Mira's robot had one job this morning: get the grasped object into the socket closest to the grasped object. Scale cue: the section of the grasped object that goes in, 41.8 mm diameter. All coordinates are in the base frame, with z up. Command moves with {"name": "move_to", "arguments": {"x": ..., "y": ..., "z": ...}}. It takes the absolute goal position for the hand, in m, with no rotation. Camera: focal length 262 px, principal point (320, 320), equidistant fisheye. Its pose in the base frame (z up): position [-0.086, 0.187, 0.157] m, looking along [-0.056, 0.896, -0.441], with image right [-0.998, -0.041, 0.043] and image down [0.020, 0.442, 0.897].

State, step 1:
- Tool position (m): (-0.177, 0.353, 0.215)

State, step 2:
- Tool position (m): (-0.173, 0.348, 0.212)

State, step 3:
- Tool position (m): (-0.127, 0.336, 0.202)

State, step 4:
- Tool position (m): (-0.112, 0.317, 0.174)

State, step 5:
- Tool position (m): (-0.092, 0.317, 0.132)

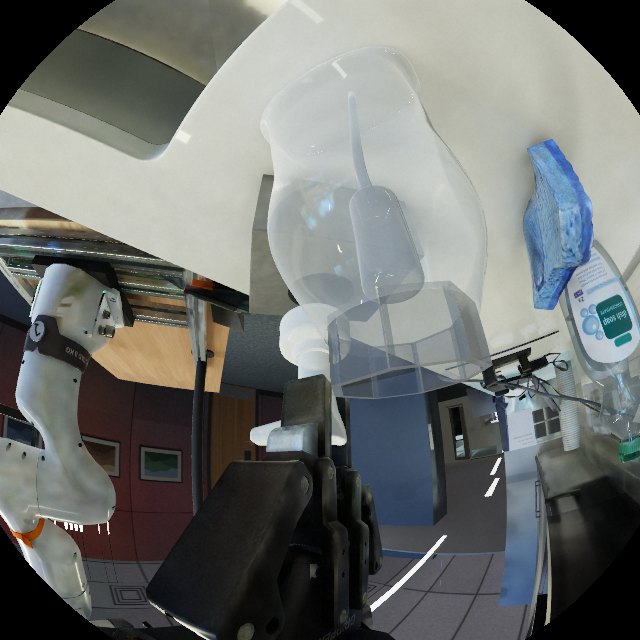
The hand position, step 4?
(-0.112, 0.317, 0.174)

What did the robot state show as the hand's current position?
(-0.092, 0.317, 0.132)

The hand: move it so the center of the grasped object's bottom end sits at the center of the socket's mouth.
{"name": "move_to", "arguments": {"x": -0.097, "y": 0.314, "z": 0.109}}
